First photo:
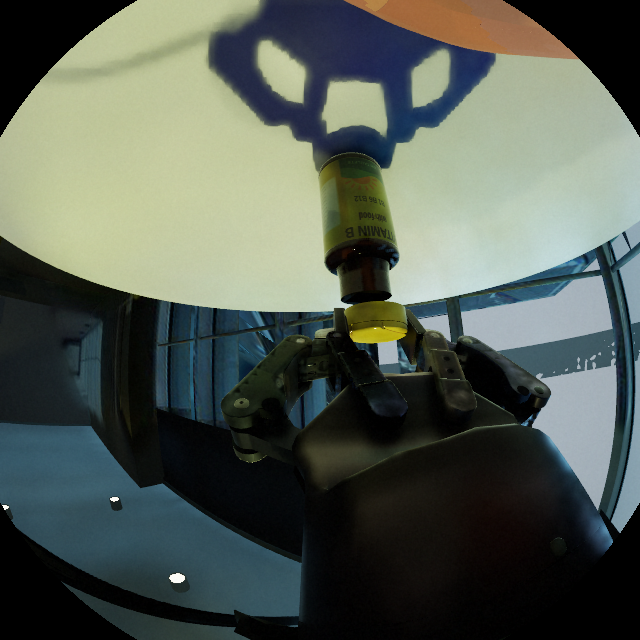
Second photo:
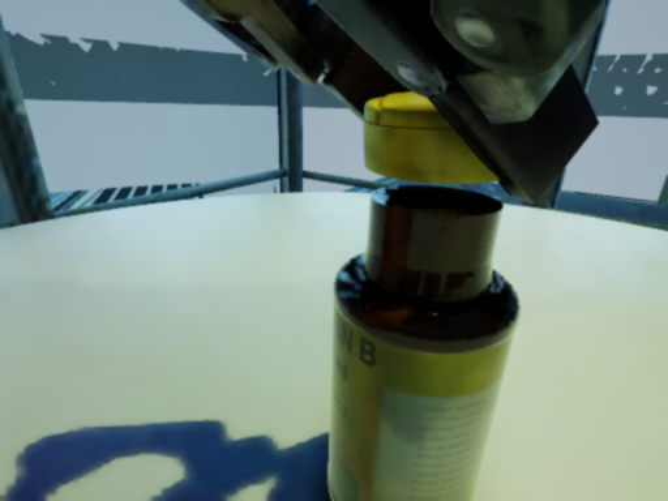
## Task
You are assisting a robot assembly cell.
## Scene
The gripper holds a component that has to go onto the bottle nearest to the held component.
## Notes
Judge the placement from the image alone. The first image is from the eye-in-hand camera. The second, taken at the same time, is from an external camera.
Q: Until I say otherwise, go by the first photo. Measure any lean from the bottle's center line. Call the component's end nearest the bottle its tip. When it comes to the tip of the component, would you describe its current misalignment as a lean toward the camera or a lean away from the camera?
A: Away
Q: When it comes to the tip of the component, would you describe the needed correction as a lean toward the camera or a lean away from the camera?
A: Toward
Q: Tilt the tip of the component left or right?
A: Left
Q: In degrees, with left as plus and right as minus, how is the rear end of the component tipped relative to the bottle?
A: +1.7°
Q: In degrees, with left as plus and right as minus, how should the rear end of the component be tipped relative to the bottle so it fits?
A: -1.7°
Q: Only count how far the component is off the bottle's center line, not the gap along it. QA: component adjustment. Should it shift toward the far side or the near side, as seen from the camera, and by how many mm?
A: Near side, 6.2 mm
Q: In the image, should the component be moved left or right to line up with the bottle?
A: Left
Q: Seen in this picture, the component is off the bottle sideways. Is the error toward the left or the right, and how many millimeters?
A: Toward the right, 4.4 mm
